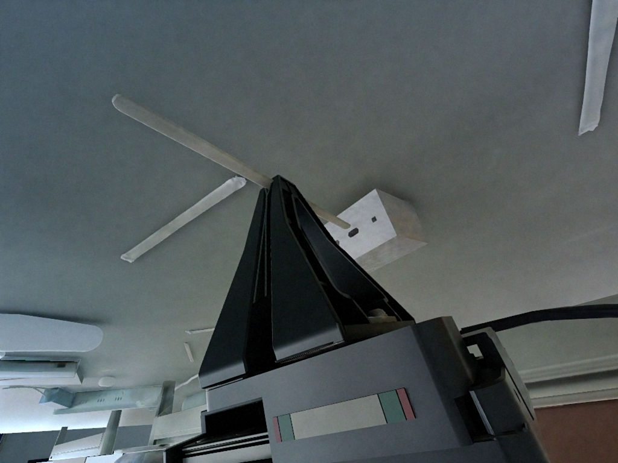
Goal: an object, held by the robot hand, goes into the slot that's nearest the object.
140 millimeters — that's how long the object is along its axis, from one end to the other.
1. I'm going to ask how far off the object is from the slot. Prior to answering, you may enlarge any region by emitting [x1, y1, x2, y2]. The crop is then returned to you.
[280, 190, 380, 290]
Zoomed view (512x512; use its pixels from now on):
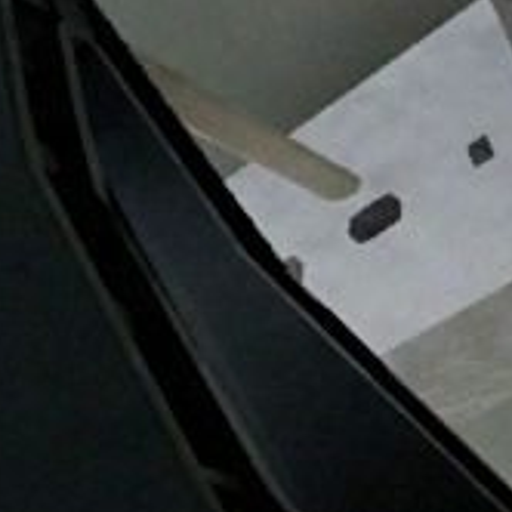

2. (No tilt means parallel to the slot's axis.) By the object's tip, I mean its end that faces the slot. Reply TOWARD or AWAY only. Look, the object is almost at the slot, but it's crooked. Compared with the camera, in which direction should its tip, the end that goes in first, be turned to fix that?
TOWARD

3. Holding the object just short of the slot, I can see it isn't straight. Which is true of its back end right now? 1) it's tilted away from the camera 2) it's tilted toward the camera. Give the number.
2

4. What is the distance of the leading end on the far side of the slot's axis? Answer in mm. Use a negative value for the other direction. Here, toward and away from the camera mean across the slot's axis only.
1.9
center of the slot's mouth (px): [374, 218]
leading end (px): [350, 193]
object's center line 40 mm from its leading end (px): [185, 101]
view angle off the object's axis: 30 degrees
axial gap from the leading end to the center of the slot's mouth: 3.8 mm
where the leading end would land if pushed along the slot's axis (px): [367, 196]
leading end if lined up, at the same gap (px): [357, 215]
